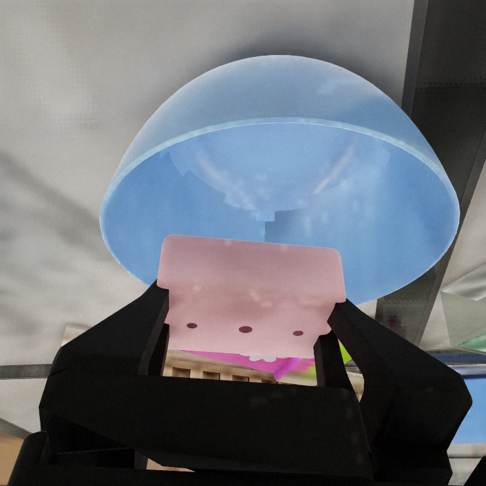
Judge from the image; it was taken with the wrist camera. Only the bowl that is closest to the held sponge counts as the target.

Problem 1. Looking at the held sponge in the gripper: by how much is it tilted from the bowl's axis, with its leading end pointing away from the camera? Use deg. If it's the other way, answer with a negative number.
+6.0
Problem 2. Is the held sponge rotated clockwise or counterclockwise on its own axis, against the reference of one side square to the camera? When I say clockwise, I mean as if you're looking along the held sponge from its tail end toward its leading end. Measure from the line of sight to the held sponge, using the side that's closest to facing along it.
Clockwise
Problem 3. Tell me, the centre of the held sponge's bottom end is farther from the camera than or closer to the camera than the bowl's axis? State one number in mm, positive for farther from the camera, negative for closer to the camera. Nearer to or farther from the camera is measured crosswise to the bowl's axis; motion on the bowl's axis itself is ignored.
-15
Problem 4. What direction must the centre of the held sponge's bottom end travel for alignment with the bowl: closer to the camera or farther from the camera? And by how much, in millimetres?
Farther, 15 mm
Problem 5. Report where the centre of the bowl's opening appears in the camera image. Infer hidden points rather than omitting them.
(276, 245)
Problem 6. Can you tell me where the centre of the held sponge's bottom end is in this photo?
(246, 272)
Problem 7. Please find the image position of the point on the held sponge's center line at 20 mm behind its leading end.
(245, 318)
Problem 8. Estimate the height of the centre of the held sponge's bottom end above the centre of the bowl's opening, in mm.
22 mm
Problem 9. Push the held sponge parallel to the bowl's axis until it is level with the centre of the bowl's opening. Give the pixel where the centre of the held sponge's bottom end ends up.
(247, 226)
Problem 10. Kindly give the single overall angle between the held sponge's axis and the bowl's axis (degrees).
6.0°
